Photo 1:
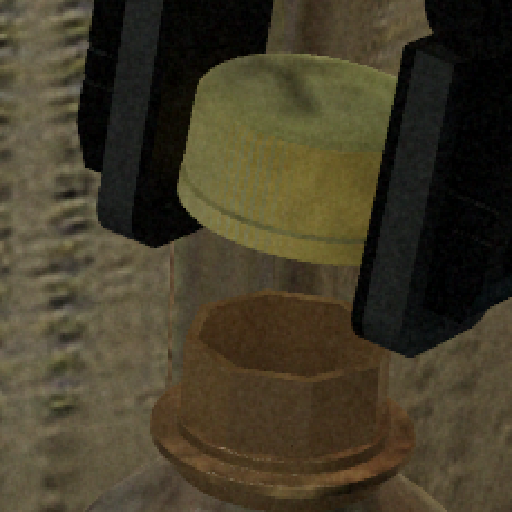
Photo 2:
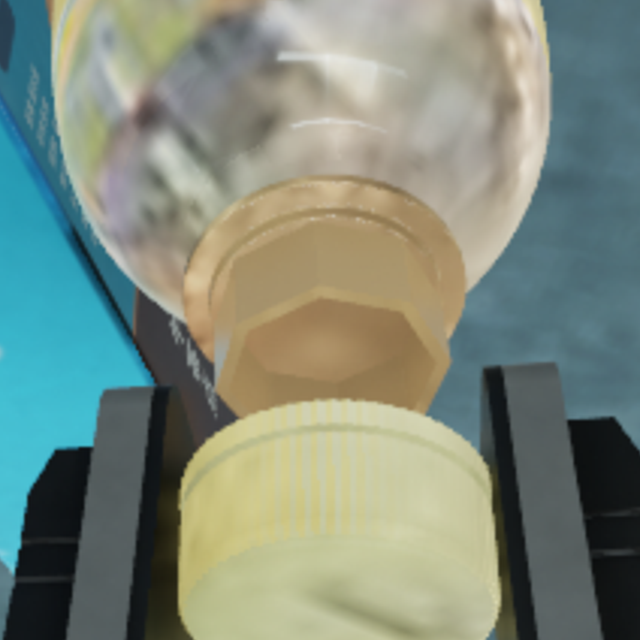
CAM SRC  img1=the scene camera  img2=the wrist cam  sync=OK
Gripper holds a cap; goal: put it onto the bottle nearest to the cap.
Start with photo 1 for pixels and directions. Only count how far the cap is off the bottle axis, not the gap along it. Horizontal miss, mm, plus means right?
0.8 mm
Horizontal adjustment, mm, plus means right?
-0.8 mm
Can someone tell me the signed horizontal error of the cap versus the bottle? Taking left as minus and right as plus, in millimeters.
+0.8 mm
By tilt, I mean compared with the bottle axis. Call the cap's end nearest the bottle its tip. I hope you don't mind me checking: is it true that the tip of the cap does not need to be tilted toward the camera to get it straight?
Yes
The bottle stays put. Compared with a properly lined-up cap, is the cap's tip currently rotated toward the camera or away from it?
The tip is rotated 2° toward the camera.
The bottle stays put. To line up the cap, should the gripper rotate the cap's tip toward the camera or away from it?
Rotate the tip 2° away from the camera.
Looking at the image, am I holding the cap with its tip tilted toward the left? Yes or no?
Yes
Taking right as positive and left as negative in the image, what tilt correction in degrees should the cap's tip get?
5°
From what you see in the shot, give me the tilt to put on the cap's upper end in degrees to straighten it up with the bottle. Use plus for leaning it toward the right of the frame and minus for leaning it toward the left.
-5°
